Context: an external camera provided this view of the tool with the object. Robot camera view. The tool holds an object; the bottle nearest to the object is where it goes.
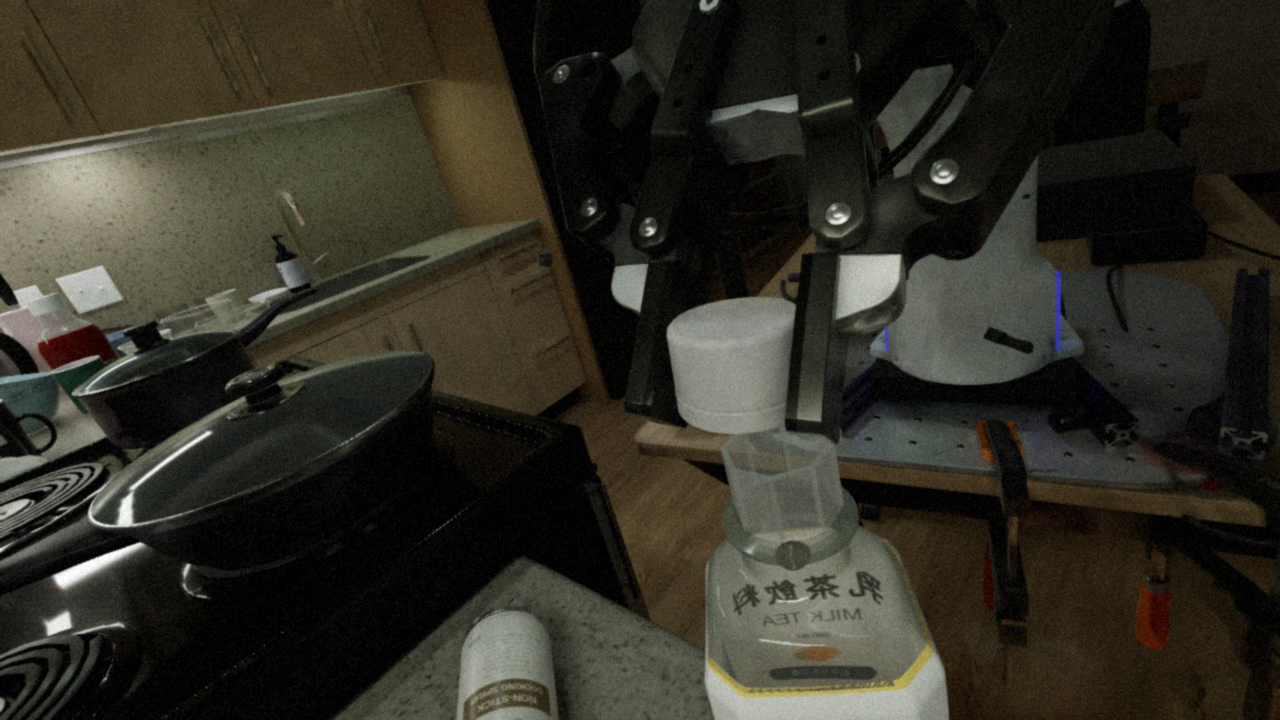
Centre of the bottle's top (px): (775, 445)
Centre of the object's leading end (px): (744, 401)
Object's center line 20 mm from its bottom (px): (733, 324)
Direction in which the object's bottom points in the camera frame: [0.20, 0.89, 0.41]
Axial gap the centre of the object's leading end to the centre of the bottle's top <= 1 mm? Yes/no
No
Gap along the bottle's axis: 0.010 m
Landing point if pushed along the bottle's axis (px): (751, 437)
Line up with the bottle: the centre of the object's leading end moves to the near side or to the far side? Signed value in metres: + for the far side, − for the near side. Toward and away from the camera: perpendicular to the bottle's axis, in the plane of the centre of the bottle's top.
-0.005
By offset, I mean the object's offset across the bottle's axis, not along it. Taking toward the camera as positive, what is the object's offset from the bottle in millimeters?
-5 mm
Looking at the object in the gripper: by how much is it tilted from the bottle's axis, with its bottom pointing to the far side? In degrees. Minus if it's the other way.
1
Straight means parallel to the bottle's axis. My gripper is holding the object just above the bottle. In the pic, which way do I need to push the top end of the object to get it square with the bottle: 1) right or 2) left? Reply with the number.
2
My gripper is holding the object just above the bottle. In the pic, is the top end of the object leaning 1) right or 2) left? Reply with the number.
1
